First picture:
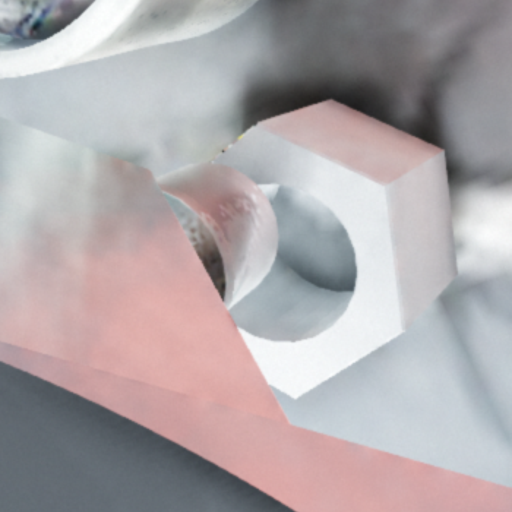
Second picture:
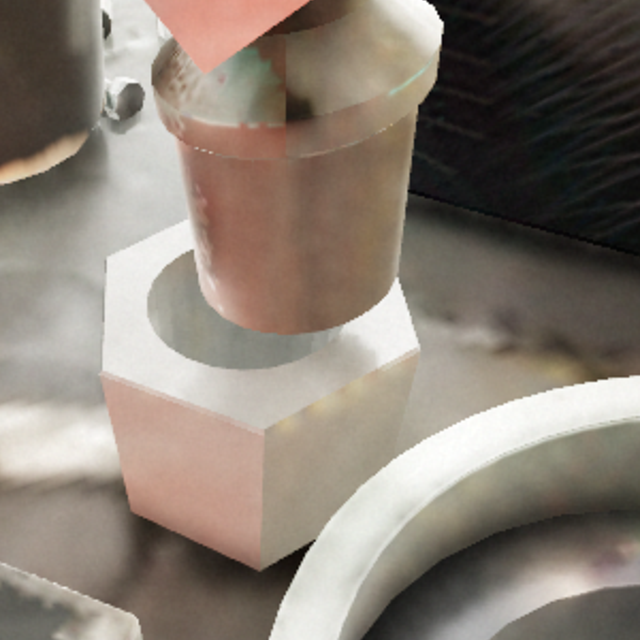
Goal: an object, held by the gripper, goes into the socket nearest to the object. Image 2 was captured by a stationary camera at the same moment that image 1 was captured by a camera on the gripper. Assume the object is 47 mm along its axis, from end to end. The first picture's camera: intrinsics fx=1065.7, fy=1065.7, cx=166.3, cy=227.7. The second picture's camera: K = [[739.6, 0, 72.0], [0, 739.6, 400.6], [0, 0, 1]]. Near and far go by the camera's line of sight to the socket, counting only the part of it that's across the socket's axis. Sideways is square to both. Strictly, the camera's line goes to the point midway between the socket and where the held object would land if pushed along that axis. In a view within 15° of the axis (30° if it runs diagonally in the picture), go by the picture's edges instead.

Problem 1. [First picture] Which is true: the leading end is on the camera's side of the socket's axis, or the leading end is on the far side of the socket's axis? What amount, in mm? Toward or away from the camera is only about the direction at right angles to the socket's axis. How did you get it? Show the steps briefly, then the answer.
The first picture: leading end at (209, 232), socket at (275, 264)
The second picture: leading end at (295, 266), socket at (246, 297)
Let g be the gap along the axis, d the offset away from the first picture's camera, and s the offset downward in the first picture
s ≈ -8.4 mm
In the first picture it looks 5.2 mm out along the axis: 0.45 g + 0.89 d + 0.05 s = 5.2
In the second picture it looks 3.0 mm out along the axis: 0.73 g + 0.33 d + 0.6 s = 3.0
Solving: g = 10.6 mm, d = 1.0 mm
=> far side, 1.0 mm
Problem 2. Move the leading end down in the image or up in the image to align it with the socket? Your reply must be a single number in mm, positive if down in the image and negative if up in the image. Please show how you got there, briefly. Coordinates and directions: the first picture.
Leading end at (209, 232), socket at (275, 264)
Gap along the axis ≈ 10.7 mm
Pushed straight in, it lands at (241, 216)
Its miss has a component of 58.4 px up in the image
Scale that way ≈ 6.95 px/mm
Offset = 58.4 / 6.95 = 8.4 mm
=> 8.4
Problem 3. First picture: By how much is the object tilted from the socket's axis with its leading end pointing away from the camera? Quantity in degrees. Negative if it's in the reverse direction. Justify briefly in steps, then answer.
If it were straight, the object would be seen about 29° from end-on
It's seen about 25° from end-on
Its rear end leans 29 - 25 = 4° towards the camera, so its leading end points away from the camera
=> 4
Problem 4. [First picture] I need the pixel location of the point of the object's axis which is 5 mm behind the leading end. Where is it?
(195, 240)
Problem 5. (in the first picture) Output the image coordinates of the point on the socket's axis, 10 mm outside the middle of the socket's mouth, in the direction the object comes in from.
(247, 282)
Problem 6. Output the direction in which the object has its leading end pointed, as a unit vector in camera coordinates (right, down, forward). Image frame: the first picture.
[0.40, -0.20, 0.90]
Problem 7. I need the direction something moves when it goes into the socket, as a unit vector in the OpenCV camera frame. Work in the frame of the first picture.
[0.46, -0.21, 0.86]
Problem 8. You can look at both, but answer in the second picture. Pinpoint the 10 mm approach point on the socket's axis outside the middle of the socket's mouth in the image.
(246, 231)
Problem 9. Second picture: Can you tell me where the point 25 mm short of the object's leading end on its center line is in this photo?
(286, 25)
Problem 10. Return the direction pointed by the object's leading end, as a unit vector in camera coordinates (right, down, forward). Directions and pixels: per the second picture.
[0.25, 0.61, 0.75]
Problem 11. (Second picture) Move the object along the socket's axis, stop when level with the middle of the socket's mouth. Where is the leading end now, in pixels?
(290, 337)
